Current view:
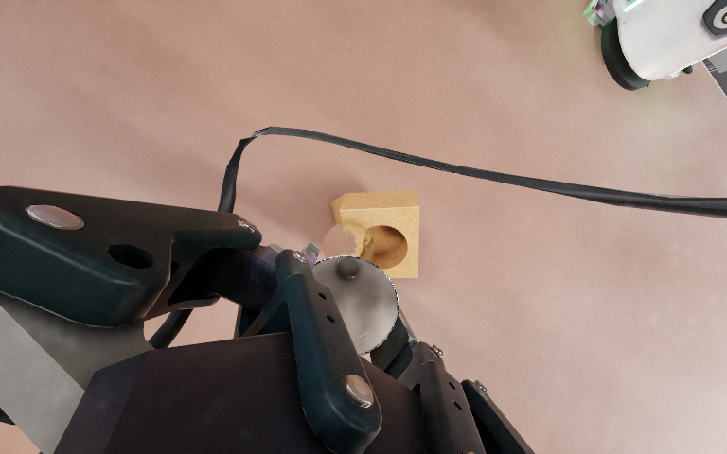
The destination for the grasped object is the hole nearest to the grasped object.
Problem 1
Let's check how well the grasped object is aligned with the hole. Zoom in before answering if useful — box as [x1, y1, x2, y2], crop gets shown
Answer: [200, 134, 520, 454]
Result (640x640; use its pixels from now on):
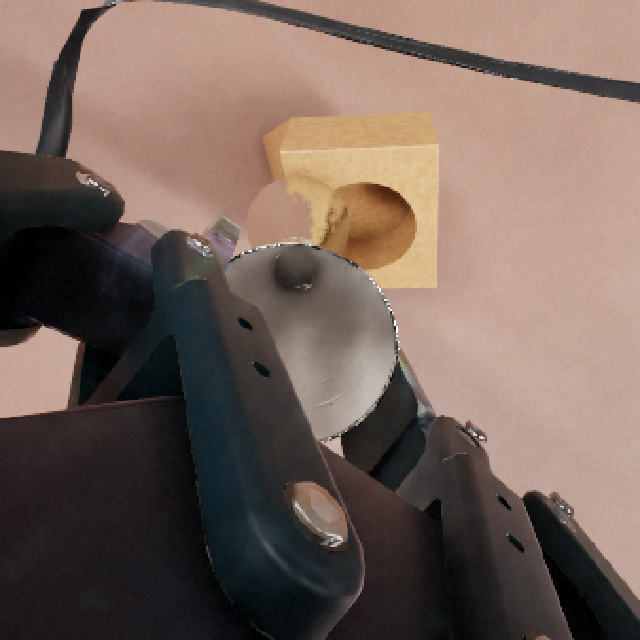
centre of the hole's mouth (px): (364, 227)
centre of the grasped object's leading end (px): (298, 226)
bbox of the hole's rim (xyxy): [313, 182, 416, 270]
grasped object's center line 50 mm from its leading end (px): (295, 261)
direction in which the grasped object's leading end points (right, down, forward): [-0.04, -0.16, 0.99]
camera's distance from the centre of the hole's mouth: 24.4 cm
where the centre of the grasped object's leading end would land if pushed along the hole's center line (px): (300, 215)
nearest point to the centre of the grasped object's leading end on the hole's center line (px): (364, 239)
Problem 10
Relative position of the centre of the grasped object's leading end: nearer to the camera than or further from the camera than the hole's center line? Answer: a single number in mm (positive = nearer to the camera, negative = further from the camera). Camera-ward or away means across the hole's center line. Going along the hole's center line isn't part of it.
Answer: 2.8
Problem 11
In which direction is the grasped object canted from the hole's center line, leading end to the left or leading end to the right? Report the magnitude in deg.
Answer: left, 3.9°
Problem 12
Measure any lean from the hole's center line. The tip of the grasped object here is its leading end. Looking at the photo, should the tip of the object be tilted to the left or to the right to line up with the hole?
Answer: To the right.
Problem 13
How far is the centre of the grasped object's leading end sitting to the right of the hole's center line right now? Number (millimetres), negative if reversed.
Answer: -28.2
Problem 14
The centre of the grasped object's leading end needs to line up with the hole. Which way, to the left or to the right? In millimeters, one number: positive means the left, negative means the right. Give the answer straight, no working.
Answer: -28.2
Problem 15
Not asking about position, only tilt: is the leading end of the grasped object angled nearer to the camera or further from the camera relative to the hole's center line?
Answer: further
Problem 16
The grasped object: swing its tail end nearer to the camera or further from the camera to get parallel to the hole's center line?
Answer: further
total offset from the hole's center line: 28.3 mm
